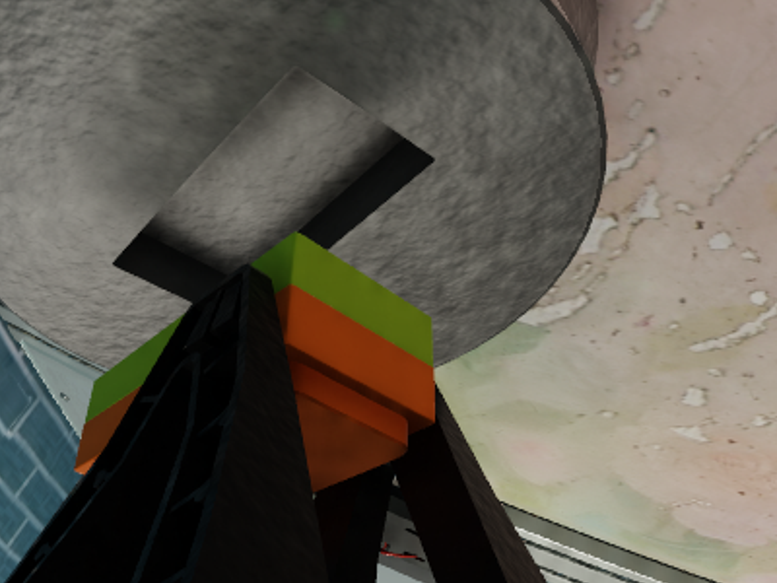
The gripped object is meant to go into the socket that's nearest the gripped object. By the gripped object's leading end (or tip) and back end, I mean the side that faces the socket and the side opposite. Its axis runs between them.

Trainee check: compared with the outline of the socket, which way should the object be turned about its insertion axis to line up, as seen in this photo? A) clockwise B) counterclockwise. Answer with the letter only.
B
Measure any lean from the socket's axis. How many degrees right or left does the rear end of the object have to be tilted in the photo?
4° right.
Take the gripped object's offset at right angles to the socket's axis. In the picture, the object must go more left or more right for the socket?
More right
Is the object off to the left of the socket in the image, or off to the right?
It's off to the left.
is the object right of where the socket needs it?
no
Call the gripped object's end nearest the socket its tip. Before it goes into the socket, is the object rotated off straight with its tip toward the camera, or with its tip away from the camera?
It's rotated with its tip toward the camera.
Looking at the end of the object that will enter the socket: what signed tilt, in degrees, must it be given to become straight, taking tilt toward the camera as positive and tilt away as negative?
-2°
